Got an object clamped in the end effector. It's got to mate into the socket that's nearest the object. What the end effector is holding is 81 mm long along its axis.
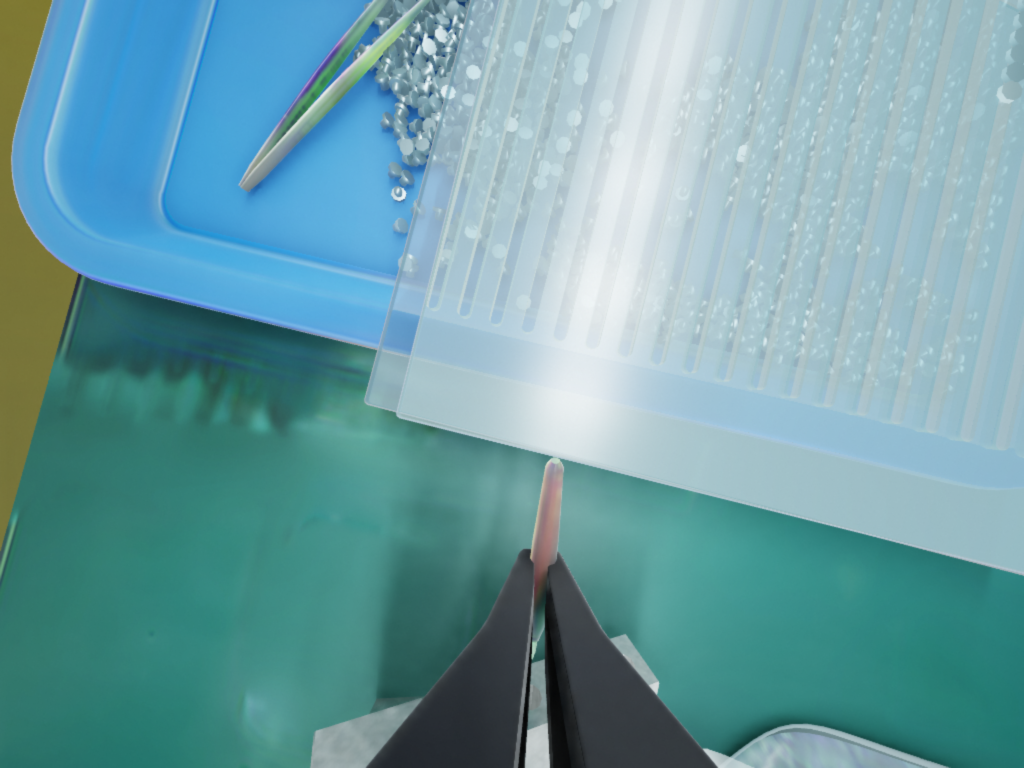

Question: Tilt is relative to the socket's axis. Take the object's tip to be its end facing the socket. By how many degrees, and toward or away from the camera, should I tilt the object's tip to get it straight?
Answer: 16 degrees, toward the camera.

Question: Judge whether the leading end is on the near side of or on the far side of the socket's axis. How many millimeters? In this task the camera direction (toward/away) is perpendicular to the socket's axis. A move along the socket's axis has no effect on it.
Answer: 3.2 mm to the far side

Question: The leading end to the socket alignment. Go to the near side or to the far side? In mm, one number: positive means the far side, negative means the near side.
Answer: -3.2
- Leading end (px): (531, 657)
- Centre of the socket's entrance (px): (528, 696)
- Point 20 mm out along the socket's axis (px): (532, 646)
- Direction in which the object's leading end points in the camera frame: [-0.03, 0.84, 0.55]
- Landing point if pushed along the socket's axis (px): (529, 686)
